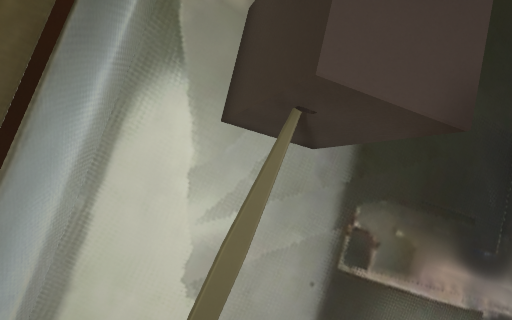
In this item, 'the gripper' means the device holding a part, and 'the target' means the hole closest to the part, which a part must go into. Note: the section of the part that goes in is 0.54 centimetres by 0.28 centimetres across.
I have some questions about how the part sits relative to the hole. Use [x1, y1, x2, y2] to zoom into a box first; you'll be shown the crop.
[210, 80, 350, 220]
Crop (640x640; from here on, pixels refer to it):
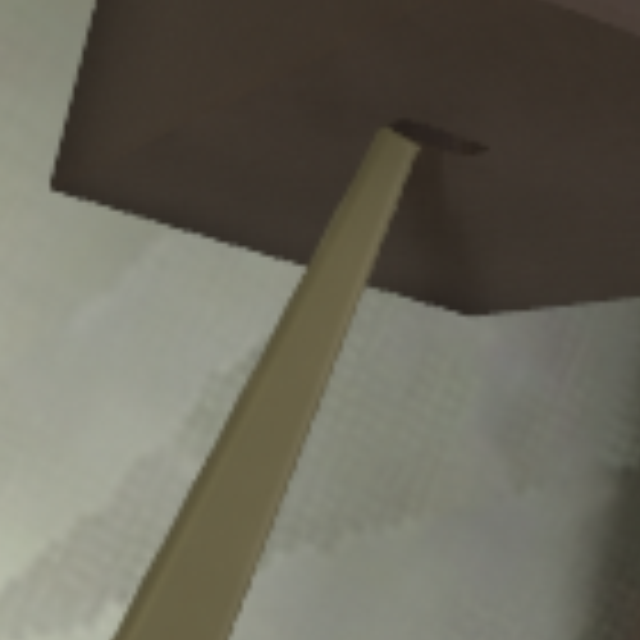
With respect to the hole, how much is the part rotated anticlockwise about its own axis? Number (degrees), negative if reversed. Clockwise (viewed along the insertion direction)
5
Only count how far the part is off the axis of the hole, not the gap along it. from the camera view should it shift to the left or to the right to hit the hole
to the right
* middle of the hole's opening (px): [436, 138]
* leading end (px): [399, 137]
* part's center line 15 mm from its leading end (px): [298, 360]
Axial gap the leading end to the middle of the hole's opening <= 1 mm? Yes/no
yes
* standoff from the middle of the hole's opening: 0.9 mm
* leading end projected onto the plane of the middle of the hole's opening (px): [402, 123]
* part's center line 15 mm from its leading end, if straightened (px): [344, 376]
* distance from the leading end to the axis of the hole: 2.8 mm
